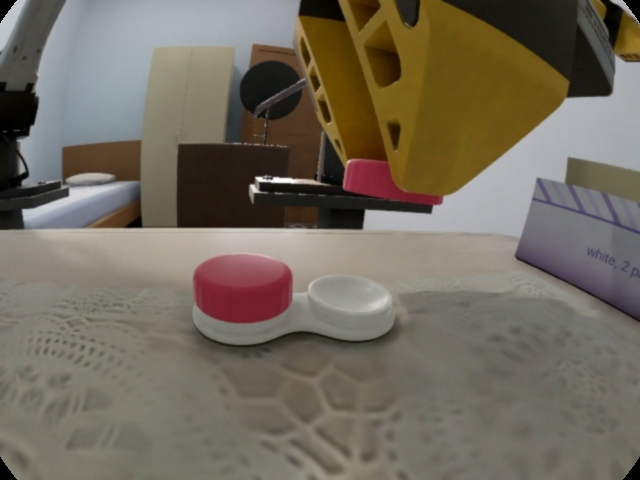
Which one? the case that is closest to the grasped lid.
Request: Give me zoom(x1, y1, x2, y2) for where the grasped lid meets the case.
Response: zoom(260, 160, 480, 380)
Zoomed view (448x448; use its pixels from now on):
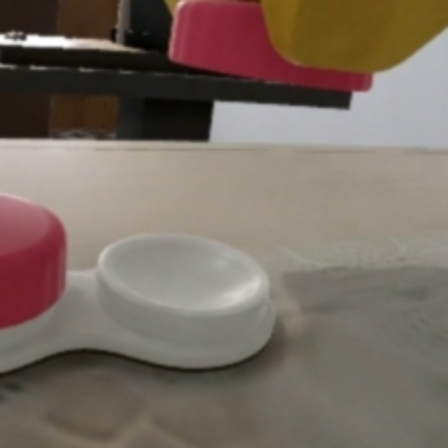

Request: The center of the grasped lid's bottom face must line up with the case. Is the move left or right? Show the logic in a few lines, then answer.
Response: Bottom at (270, 71), case at (184, 267)
Gap along the axis ≈ 30.3 mm
Pushed straight on, it lands at (236, 269)
Its miss has a component of 51.3 px right
Scale that way ≈ 6.56 px/mm
Offset = 51.3 / 6.56 = 7.8 mm
Final answer: left

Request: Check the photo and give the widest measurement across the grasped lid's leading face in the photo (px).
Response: 206 px

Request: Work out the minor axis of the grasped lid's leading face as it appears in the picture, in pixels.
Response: 16 px

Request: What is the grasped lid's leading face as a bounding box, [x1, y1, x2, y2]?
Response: [167, 56, 371, 92]

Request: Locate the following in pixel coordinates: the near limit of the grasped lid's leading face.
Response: (275, 82)

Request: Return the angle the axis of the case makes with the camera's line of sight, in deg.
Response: 63 degrees

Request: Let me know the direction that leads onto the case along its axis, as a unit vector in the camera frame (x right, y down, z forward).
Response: [-0.10, 0.95, 0.28]

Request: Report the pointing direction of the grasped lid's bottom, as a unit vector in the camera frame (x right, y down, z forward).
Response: [-0.10, 0.96, 0.27]

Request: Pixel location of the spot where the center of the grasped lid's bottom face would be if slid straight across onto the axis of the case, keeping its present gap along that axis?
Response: (213, 64)
